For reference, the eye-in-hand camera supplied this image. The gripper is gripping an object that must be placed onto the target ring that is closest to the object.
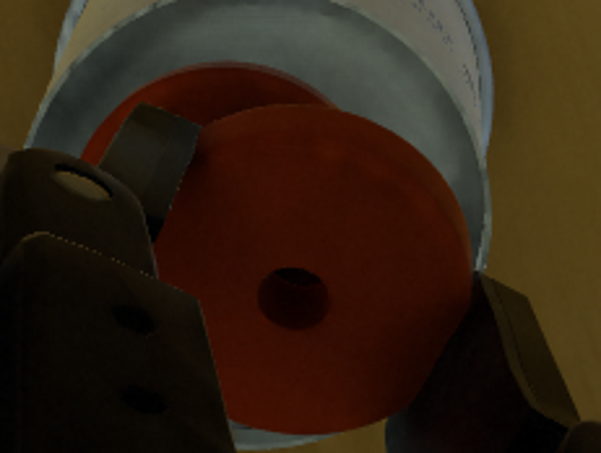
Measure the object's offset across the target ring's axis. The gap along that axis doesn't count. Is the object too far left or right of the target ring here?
right

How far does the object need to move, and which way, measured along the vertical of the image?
0.7 mm toward the top

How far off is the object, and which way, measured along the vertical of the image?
0.7 mm toward the bottom

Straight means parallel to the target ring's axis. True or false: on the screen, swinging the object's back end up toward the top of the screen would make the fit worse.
False

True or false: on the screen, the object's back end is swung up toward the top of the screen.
False

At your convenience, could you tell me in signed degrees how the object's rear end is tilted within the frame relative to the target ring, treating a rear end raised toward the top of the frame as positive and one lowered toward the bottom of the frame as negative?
-17°

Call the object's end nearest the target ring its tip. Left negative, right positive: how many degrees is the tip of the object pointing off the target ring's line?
7°

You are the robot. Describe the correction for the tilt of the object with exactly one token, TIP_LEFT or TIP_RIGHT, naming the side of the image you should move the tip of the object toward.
TIP_LEFT

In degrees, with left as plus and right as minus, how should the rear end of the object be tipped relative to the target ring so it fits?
-7°
